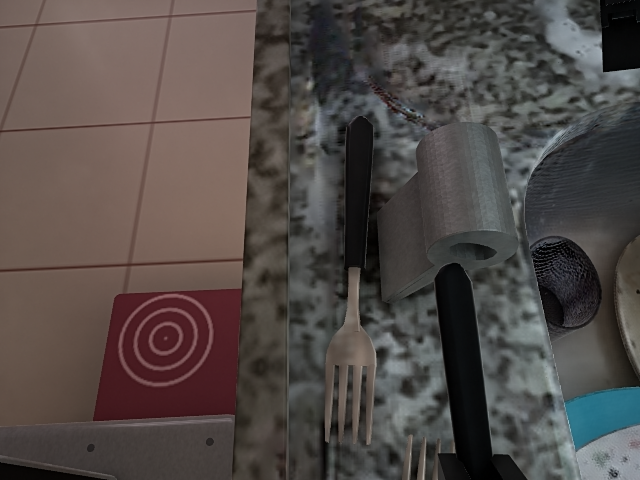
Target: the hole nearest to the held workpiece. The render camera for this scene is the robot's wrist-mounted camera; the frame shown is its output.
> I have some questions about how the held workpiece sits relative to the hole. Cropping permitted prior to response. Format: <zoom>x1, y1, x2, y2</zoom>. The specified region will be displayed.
<zoom>340, 160, 580, 400</zoom>
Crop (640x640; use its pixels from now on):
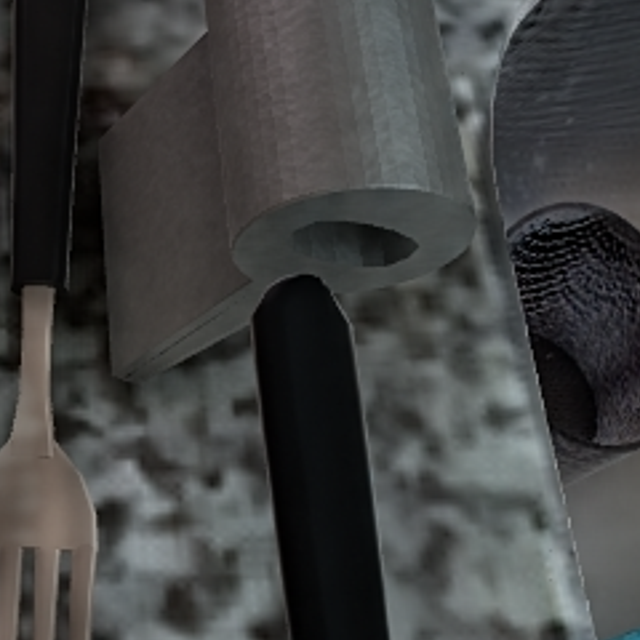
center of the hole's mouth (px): [352, 244]
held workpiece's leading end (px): [296, 285]
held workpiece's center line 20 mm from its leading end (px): [312, 411]
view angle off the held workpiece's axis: 66°
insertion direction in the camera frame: [0.00, -0.88, 0.47]
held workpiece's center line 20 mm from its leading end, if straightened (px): [312, 411]
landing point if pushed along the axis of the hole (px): [290, 244]
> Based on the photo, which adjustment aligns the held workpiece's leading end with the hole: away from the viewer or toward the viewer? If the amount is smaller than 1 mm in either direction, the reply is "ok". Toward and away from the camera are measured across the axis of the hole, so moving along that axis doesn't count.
away
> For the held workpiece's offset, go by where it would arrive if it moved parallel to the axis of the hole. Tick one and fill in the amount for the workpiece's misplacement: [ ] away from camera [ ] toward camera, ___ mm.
Toward camera, 2.9 mm
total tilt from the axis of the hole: 0°
